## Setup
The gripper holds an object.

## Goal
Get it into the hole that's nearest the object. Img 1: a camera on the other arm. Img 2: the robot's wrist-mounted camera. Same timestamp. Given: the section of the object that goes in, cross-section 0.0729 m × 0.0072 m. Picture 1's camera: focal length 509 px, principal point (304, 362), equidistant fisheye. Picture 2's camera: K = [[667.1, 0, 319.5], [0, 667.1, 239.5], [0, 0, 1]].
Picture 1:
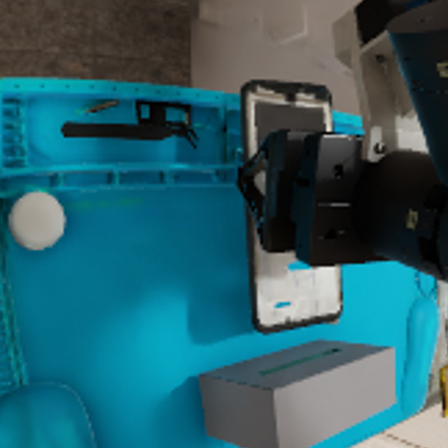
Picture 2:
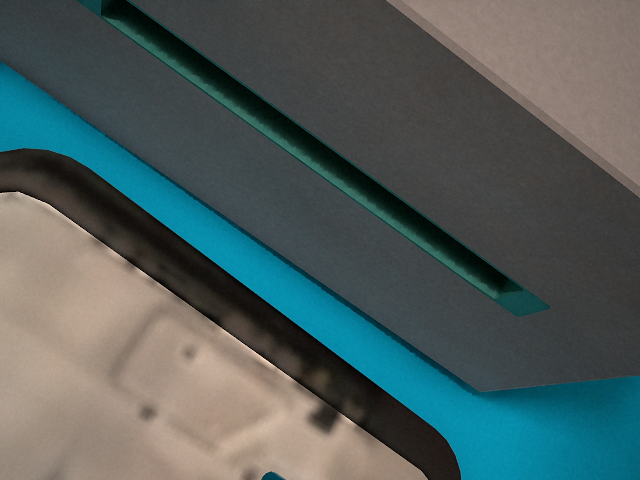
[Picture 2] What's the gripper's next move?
Roll the object 10° counterclockwise, as seen from its tail end. Shift the object 6.1 mm left and 4.7 mm away from the camera. Then guide it straight in.
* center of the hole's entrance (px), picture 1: (303, 360)
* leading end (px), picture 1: (300, 327)
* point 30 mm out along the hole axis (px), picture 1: (299, 318)
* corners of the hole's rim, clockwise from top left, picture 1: (260, 372), (332, 349), (340, 350), (268, 373)
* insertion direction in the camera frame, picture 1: [0.07, 0.97, 0.24]
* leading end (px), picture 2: (269, 312)
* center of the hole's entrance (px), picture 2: (316, 155)
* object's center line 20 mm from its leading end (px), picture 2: (180, 459)
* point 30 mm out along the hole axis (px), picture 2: (204, 326)
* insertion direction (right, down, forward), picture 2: [0.47, -0.78, 0.41]
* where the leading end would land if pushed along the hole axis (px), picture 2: (360, 164)
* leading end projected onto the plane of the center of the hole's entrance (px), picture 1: (303, 363)
